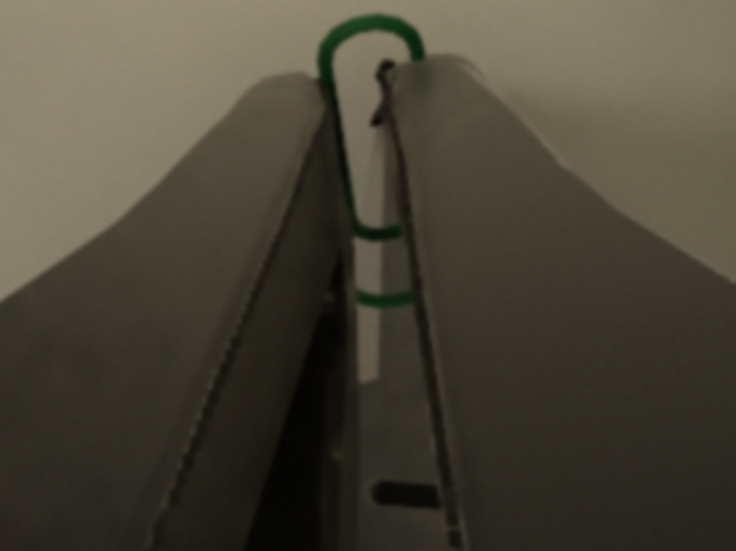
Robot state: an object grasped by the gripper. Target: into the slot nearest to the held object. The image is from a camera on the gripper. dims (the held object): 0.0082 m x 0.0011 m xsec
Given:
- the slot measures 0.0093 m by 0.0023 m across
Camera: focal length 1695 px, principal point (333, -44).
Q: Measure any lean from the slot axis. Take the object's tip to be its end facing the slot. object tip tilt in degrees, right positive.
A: 11
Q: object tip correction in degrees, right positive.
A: -11
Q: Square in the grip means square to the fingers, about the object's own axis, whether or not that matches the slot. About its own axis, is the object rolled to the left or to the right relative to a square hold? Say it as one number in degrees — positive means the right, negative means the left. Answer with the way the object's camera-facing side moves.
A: 6
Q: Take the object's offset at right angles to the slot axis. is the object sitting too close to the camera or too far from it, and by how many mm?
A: too far from the camera, 6.3 mm
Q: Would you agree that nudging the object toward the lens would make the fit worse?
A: No
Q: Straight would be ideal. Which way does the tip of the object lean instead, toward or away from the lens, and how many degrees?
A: Away from the lens, 12°
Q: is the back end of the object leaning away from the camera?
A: no
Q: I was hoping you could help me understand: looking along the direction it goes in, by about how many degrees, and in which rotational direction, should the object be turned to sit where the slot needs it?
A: 8° clockwise
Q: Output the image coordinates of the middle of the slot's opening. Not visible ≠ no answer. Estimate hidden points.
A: (431, 496)
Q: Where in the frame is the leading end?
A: (397, 304)
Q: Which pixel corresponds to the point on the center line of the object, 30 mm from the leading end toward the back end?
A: (358, 33)
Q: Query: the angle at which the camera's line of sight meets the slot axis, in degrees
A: 38°
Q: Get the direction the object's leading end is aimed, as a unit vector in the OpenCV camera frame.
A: [0.11, 0.71, 0.69]
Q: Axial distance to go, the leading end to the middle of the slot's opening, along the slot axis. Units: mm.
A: 12.7 mm
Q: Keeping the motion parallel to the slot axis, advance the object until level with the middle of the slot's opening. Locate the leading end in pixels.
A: (373, 414)
